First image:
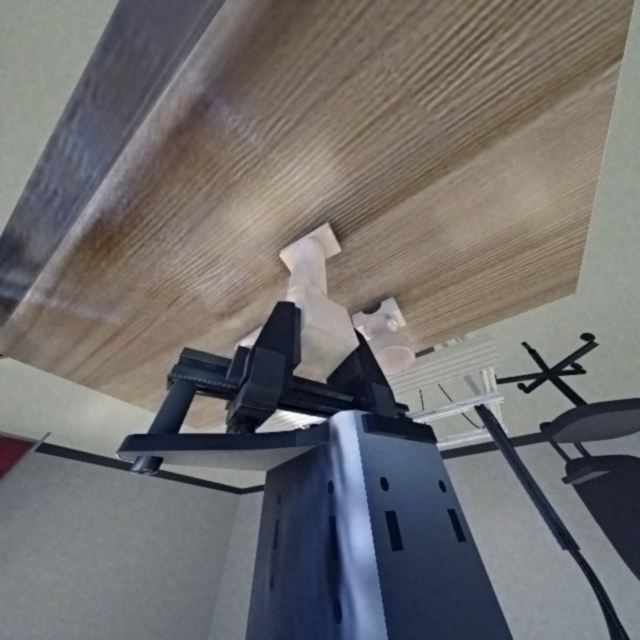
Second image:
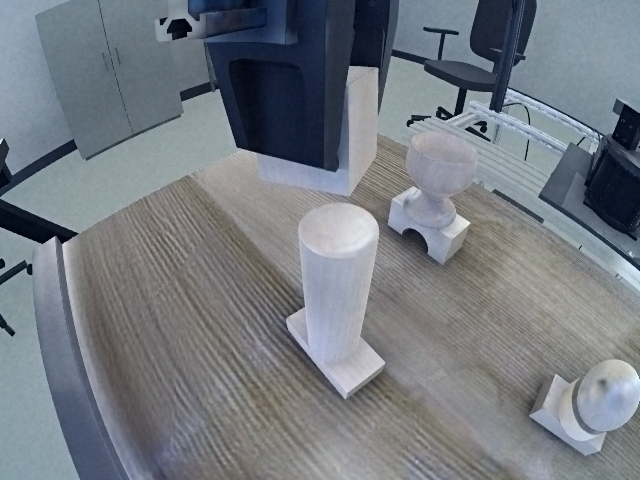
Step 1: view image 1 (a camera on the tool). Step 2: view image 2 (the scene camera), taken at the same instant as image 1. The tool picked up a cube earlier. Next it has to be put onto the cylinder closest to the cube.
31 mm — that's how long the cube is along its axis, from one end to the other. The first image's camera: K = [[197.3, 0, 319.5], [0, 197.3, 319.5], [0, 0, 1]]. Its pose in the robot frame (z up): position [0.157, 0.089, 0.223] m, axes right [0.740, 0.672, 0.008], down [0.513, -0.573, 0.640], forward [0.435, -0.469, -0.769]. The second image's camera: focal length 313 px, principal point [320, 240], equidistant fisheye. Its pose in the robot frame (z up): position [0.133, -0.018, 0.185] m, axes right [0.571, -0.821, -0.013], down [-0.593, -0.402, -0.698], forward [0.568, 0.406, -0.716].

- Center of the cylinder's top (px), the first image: [306, 302]
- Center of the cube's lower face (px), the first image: [313, 316]
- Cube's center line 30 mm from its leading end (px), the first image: [317, 353]
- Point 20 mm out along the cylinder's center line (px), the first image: [305, 320]
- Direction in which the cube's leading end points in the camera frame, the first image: [-0.11, -0.62, 0.78]
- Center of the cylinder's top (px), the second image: [338, 226]
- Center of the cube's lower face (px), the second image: [321, 166]
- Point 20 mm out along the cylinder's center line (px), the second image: [340, 181]
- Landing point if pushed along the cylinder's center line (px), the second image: [322, 218]
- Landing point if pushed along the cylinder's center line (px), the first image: [313, 295]
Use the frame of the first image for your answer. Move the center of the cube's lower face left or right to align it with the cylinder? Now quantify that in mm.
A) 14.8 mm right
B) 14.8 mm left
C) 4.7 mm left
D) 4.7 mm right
C
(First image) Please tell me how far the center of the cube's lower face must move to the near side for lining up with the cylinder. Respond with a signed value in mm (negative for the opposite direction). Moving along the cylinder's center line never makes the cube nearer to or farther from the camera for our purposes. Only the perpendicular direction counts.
-5.7
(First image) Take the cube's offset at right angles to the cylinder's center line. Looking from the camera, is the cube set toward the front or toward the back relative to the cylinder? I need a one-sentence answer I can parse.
It is set toward the front.
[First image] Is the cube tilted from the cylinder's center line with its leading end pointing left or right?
Left
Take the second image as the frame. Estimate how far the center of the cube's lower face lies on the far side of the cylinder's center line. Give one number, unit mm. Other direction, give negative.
4.2
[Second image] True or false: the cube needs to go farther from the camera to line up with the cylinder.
False
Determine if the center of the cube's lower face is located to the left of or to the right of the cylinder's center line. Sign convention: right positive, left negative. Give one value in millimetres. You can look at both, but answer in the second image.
-6.1
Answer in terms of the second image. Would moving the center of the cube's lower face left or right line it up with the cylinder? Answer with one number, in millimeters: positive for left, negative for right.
-6.1
